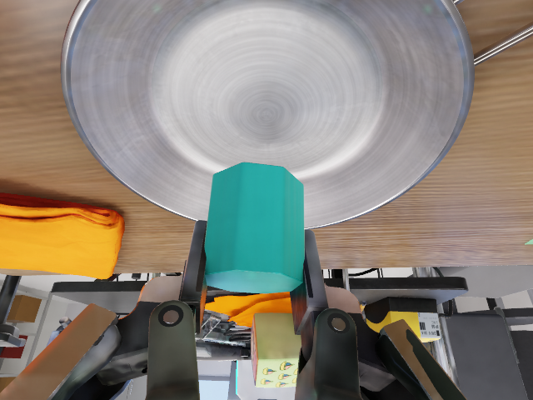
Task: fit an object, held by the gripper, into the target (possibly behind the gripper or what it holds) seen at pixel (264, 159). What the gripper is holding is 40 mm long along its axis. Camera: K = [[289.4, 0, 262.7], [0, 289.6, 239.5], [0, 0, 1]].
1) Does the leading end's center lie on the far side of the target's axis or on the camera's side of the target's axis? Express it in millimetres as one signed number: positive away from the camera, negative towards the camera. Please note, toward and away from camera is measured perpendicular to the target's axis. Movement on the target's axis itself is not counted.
+11.6
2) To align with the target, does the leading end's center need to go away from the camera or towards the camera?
towards
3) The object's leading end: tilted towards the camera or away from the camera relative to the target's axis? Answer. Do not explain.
towards
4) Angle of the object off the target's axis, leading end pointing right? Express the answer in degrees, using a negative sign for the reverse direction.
+1
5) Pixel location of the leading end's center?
[257, 189]
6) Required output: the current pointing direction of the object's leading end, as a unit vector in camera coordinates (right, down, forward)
[0.04, -0.94, 0.35]
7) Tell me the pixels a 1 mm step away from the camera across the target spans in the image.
1.7
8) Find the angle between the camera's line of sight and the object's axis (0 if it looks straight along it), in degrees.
60°
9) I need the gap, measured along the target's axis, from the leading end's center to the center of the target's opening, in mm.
6.7 mm
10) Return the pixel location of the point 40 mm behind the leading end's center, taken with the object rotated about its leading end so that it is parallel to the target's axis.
[253, 282]
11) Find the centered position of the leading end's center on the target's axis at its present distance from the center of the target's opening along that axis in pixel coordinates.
[264, 173]
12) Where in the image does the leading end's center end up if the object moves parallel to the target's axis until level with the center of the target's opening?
[257, 176]
